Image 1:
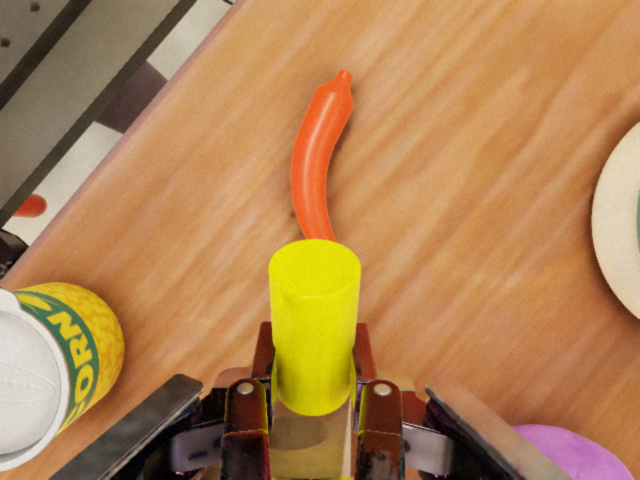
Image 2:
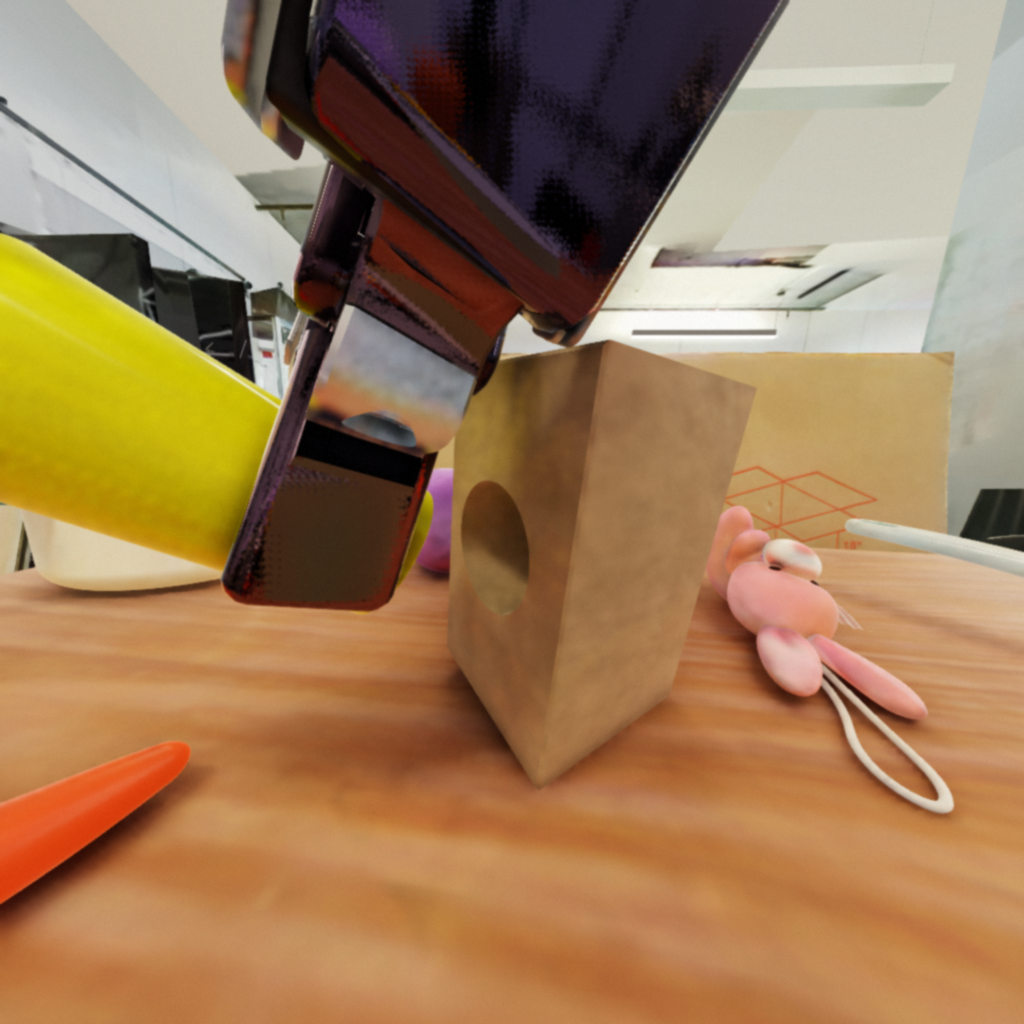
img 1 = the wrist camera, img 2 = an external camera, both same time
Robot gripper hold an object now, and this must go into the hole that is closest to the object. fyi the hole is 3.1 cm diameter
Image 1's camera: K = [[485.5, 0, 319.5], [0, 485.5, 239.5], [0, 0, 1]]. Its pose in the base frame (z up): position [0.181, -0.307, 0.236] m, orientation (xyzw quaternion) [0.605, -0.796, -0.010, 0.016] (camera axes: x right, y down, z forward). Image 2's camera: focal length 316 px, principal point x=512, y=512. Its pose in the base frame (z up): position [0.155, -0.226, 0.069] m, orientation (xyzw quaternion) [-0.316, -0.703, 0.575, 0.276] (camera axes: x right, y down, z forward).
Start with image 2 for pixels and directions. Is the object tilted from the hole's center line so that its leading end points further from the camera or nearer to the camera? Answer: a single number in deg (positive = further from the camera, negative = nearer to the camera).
12
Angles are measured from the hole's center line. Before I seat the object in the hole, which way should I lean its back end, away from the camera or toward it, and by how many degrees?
Away from the camera, by 12 degrees.
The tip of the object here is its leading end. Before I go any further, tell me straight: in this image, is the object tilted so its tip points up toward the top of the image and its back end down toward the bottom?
No
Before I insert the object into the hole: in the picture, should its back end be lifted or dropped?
Dropped
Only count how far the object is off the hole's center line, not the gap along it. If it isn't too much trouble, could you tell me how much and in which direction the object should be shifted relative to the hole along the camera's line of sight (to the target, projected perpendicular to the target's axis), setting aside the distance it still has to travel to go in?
8.7 mm toward the camera
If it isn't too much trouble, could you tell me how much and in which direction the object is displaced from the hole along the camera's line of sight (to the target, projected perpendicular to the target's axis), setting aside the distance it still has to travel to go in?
8.7 mm away from the camera
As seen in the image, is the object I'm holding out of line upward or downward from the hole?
upward
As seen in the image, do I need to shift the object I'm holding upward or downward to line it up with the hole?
downward
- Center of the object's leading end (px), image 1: x=313, y=383
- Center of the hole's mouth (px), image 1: x=289, y=432
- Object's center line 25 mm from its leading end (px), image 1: x=313, y=339
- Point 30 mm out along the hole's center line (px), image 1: x=289, y=356
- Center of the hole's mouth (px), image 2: x=489, y=547
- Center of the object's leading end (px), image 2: x=392, y=547
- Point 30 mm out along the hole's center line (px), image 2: x=345, y=571
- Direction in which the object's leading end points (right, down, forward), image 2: [0.68, 0.48, 0.56]
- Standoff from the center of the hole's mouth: 19.5 mm
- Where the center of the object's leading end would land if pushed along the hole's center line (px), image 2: x=471, y=536
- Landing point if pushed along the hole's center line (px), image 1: x=313, y=432
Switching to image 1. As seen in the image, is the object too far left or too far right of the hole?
Too far right
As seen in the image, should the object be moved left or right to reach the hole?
Left
